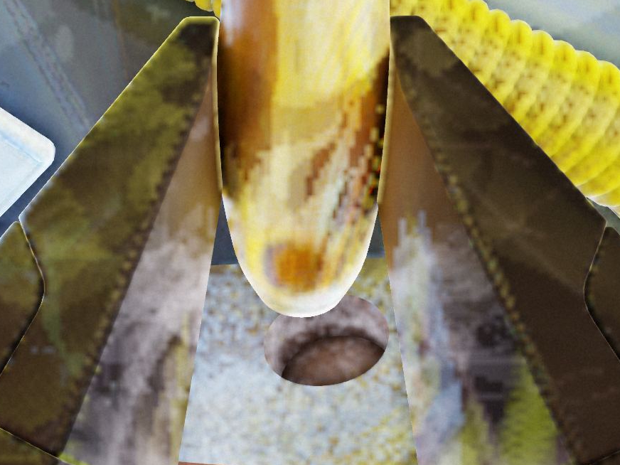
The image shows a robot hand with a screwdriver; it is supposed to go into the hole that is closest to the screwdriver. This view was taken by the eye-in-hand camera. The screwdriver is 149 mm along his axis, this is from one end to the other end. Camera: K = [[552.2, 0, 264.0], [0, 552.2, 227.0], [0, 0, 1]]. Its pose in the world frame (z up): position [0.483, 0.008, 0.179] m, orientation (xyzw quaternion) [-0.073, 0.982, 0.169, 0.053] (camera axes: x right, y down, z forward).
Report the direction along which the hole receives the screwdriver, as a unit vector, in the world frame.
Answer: [-0.32, 0.89, -0.33]
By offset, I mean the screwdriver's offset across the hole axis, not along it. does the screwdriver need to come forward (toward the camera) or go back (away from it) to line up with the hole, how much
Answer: back, 4.9 mm
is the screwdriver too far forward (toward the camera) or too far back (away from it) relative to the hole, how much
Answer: too far forward, 4.9 mm
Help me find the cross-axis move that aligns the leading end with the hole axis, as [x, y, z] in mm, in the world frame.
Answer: [-0.1, -1.8, -4.8]
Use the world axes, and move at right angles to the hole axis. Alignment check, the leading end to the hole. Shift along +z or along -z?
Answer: -z
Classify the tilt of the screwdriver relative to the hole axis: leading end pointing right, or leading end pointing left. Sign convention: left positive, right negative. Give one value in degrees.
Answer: 11.5
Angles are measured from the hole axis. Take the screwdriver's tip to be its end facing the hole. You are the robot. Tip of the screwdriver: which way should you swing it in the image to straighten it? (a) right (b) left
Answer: a
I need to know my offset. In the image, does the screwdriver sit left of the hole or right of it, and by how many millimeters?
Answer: Left of it, 1.6 mm
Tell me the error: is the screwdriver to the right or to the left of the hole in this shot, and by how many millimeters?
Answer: To the left, 1.6 millimeters
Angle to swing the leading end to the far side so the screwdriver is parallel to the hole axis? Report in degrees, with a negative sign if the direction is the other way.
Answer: -2.7
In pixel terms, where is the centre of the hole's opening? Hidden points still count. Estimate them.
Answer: (324, 336)
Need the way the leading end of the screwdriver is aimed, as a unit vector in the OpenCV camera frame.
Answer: [0.05, 0.78, 0.62]
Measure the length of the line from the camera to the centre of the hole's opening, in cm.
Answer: 10.2 cm
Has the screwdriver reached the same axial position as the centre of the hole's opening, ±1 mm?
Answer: no
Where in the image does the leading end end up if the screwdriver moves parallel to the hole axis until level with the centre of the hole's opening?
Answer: (322, 359)
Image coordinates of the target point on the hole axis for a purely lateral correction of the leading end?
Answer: (306, 271)
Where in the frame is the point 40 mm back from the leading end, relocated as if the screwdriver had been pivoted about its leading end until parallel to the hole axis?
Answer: (230, 48)
